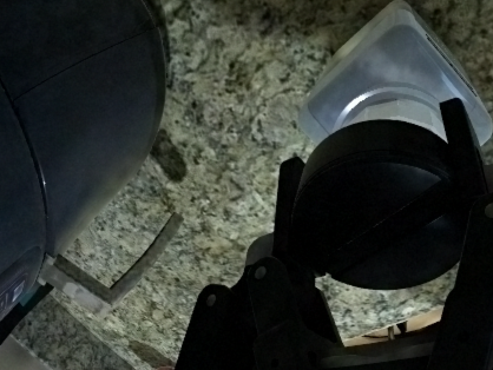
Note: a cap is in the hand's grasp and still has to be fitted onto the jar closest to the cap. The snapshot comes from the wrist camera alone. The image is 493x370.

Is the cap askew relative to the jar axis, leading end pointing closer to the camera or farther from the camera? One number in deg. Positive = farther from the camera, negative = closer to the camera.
-6.8
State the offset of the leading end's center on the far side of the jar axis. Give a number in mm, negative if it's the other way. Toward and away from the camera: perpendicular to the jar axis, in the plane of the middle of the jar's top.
-4.7
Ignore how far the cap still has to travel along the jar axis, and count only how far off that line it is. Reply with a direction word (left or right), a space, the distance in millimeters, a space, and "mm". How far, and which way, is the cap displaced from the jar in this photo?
left 3.9 mm
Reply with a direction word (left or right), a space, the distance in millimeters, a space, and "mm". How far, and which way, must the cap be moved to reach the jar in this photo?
right 3.9 mm
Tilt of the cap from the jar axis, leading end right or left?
left
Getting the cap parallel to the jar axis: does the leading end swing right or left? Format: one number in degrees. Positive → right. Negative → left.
1.6
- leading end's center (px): (383, 190)
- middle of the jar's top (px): (395, 176)
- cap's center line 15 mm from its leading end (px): (383, 223)
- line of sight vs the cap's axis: 39.0 degrees
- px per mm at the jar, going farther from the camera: 2.4
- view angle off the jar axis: 30.1 degrees
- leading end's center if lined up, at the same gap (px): (395, 203)
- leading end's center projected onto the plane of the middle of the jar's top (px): (385, 164)
